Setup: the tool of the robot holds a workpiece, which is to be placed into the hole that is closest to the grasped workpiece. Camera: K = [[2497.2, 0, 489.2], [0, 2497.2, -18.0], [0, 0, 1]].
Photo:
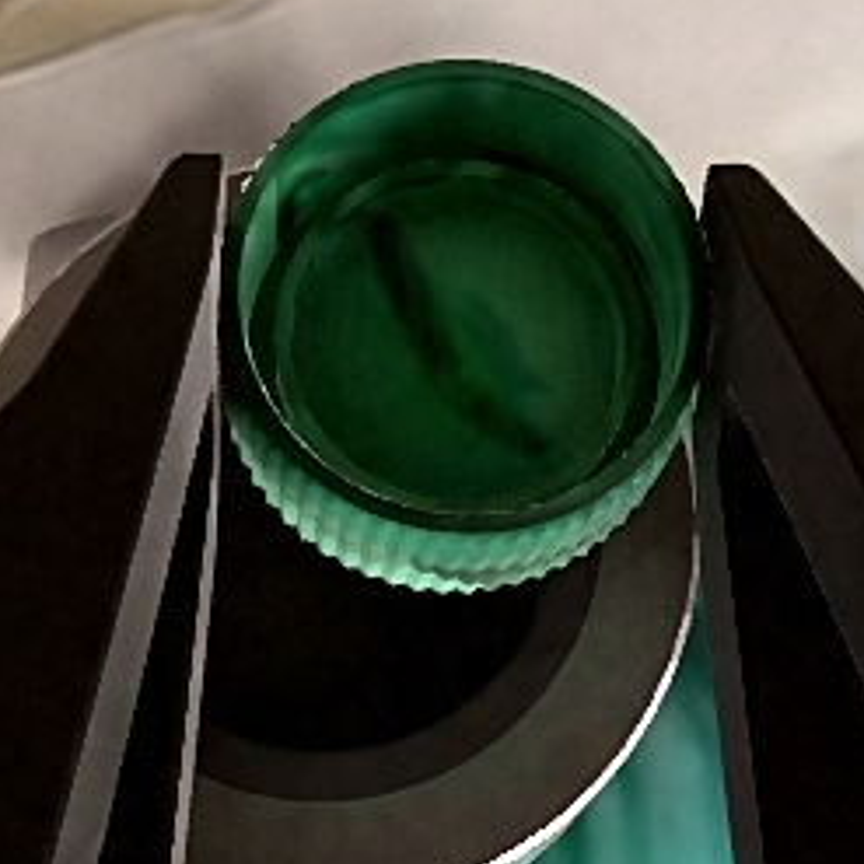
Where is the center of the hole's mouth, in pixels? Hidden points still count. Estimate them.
(326,510)

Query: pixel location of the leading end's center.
(452,361)

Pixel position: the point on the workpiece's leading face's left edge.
(219,356)

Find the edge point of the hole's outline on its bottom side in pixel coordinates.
(320,751)

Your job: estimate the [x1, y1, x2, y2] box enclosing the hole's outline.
[93, 289, 555, 749]

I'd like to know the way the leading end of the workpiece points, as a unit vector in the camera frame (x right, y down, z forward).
[-0.07, 0.41, 0.91]

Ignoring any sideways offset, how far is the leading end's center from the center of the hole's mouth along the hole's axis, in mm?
Can't tell exactly when looking along the axis: probably 9 to 28 mm. A side view would help.

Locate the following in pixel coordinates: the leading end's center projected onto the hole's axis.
(326,467)

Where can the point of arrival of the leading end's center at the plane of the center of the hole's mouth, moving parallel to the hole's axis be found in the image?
(443,411)

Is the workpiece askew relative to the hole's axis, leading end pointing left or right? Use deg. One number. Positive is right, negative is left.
0

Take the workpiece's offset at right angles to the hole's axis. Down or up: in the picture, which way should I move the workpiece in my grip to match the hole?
down

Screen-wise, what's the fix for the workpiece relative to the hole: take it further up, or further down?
Take it further down on the screen.

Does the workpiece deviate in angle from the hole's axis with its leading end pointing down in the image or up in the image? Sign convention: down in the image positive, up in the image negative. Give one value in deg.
0

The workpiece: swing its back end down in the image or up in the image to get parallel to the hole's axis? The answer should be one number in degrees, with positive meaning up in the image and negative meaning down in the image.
0
